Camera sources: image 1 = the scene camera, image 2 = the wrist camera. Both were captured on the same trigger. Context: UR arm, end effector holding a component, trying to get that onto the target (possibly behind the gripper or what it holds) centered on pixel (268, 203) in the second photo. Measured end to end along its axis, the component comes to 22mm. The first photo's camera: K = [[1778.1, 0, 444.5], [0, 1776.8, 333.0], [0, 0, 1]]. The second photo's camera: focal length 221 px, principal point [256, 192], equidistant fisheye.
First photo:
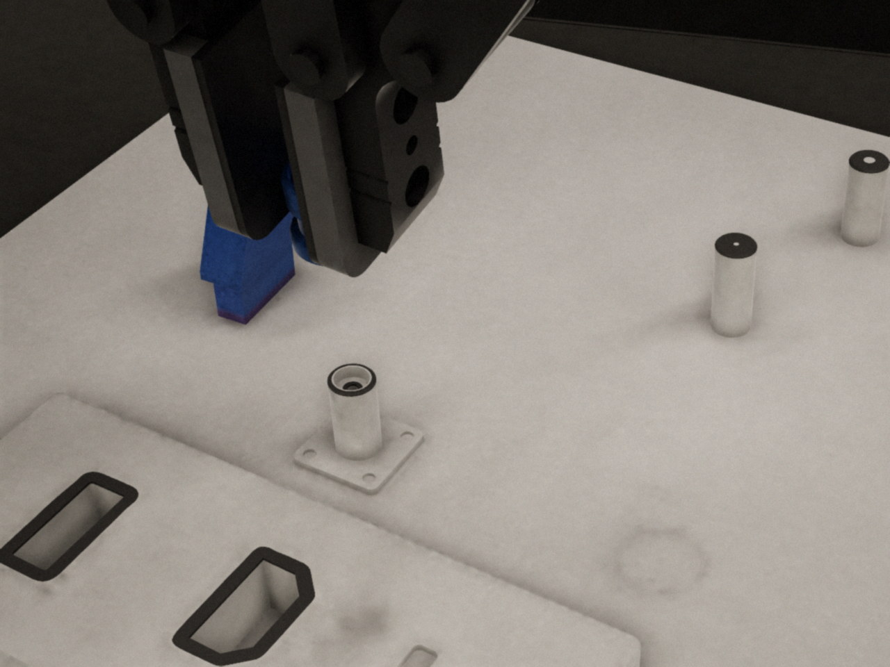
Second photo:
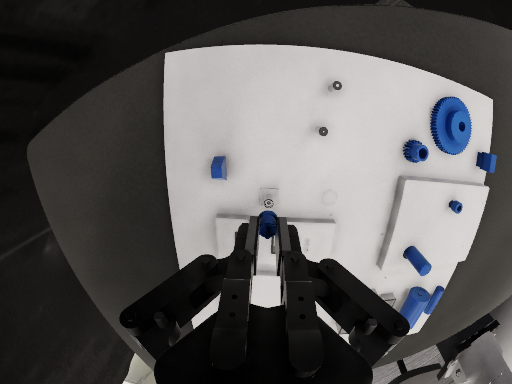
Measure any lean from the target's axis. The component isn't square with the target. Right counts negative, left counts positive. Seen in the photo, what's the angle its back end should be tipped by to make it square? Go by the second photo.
2°
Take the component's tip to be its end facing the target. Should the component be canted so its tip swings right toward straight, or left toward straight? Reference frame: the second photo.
Right
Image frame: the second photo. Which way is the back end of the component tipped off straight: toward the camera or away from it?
The back end is tipped away from the camera.
